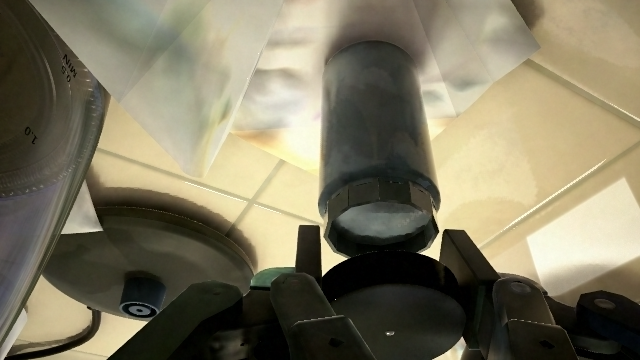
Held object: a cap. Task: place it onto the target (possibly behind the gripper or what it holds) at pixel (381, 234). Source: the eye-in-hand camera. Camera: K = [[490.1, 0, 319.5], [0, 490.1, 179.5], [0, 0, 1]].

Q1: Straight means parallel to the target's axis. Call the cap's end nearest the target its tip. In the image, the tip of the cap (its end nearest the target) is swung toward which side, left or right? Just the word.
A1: left

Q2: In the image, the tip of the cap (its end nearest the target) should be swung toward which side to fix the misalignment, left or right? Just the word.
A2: right

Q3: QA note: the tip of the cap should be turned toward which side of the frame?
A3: Right

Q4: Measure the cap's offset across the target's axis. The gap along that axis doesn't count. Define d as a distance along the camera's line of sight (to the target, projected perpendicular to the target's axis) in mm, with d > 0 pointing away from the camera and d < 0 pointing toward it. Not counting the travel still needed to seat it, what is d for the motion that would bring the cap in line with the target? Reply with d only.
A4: -2

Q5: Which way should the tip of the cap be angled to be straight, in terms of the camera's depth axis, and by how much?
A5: Toward the camera, 8°
